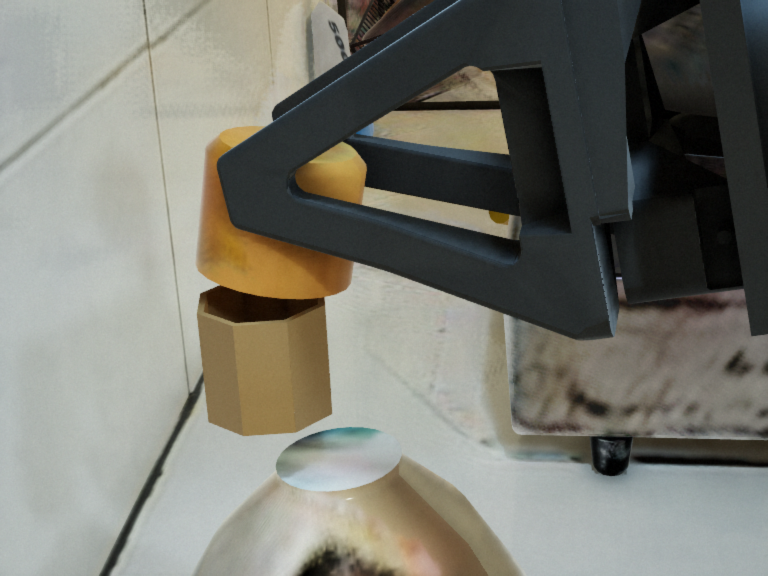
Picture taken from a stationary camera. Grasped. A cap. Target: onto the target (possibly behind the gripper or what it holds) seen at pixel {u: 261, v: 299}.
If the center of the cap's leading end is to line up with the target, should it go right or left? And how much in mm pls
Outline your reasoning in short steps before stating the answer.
Bottom at (273, 270), target at (261, 299)
Gap along the axis ≈ 3.4 mm
Pushed straight on, it lands at (275, 285)
Its miss has a component of 14.8 px right
Scale that way ≈ 4.69 px/mm
Offset = 14.8 / 4.69 = 3.2 mm
=> 3.2 mm left
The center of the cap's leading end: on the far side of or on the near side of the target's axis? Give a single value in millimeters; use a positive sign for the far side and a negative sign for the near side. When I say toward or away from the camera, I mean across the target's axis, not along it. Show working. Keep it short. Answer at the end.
Bottom at (273, 270), target at (261, 299)
Gap along the axis ≈ 3.4 mm
Pushed straight on, it lands at (275, 285)
Its miss has a component of 12.2 px to the far side
Scale that way ≈ 1.76 px/mm
Offset = 12.2 / 1.76 = 6.9 mm
=> 6.9
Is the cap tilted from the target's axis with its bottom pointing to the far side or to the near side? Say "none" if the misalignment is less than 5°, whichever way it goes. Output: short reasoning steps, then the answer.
If it were straight, the cap would be seen about 69° from end-on
It's seen about 71° from end-on
Its tail end leans 71 - 69 = 2° to the far side, so its bottom points to the near side
=> none
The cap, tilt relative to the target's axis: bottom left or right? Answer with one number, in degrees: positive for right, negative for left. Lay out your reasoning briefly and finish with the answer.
Bottom at (273, 270)
10 mm back along its center line: (279, 226)
If it were straight, that would be at (270, 227)
The difference has a component of 9.4 px right
At about 4.72 px/mm, that's 9.4 / 4.72 = 2.0 mm
Its tail end leans asin(2.0 / 10) = 12° that way, so its bottom points left
=> -12
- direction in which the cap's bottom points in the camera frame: [-0.15, 0.93, 0.33]
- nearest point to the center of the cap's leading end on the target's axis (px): (260, 283)
